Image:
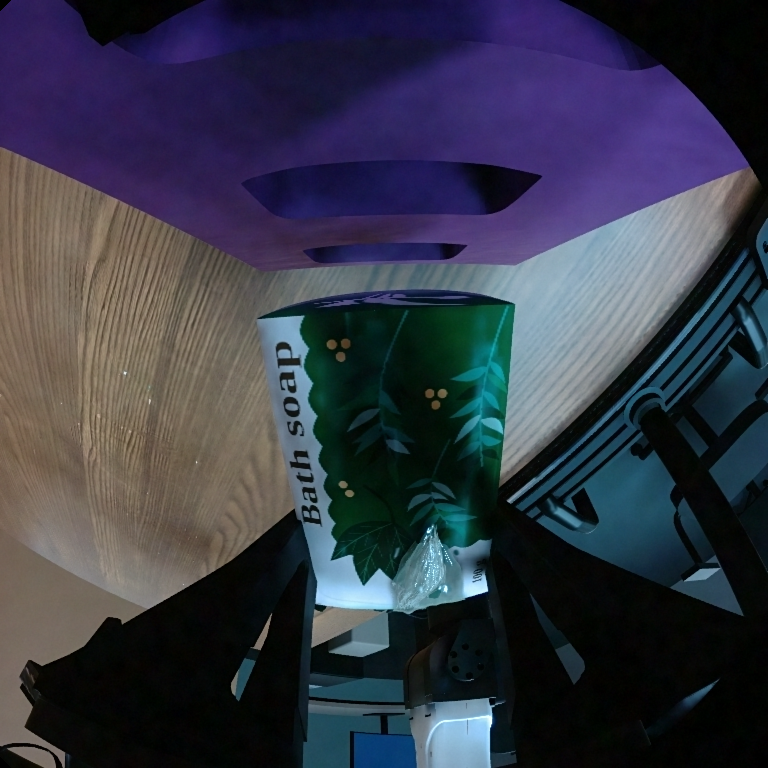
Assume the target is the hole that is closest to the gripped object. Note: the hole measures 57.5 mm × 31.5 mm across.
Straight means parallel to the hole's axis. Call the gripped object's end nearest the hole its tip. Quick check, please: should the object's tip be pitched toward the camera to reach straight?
No
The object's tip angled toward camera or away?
toward
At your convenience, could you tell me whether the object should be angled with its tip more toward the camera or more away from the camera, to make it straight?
Away
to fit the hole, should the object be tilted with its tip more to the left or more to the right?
right
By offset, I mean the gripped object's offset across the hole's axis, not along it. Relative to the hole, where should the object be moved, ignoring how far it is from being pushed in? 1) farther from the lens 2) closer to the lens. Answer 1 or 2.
2
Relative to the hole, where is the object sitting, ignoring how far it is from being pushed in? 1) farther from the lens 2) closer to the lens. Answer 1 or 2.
1
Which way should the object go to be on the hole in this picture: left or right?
right
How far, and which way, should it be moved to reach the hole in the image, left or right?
2.7 mm right
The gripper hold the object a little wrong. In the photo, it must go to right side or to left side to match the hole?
Right side
